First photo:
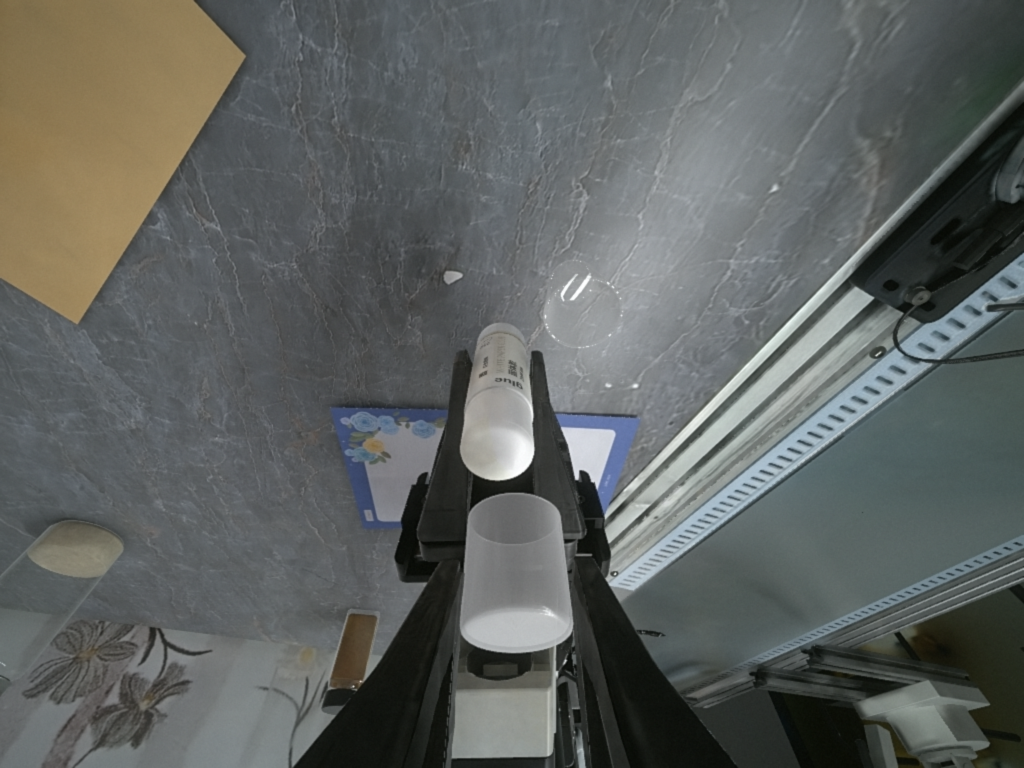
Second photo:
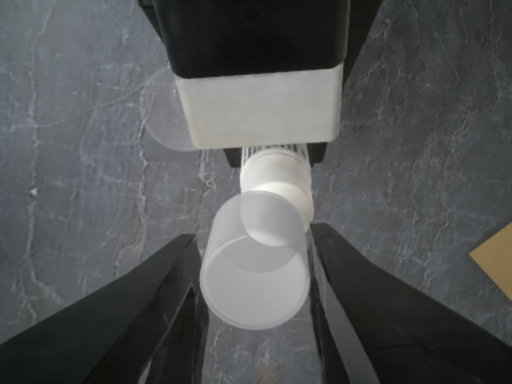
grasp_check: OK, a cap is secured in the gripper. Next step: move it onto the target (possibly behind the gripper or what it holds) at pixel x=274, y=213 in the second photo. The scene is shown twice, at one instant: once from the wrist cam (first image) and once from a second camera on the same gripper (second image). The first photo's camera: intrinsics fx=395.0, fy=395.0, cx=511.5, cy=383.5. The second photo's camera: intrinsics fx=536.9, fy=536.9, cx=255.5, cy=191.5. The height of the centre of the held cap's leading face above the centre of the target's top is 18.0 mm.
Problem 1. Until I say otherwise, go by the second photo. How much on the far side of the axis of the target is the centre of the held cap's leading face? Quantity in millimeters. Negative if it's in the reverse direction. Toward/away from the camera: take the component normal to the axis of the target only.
-1.2
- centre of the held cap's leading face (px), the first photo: [514, 520]
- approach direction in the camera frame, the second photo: [0.04, -0.35, 0.94]
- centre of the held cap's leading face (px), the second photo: [258, 233]
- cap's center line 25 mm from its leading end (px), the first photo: [516, 619]
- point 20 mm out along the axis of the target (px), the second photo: [274, 241]
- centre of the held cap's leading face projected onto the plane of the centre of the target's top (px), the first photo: [513, 469]
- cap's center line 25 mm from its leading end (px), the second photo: [254, 278]
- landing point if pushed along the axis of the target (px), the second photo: [260, 209]
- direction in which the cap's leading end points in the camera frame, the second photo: [0.03, -0.34, 0.94]
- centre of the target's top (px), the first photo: [498, 466]
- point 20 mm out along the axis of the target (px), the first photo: [498, 524]

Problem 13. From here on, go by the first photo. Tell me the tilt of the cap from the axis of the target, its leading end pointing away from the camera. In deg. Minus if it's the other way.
0

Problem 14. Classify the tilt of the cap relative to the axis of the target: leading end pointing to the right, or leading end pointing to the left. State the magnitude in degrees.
0°
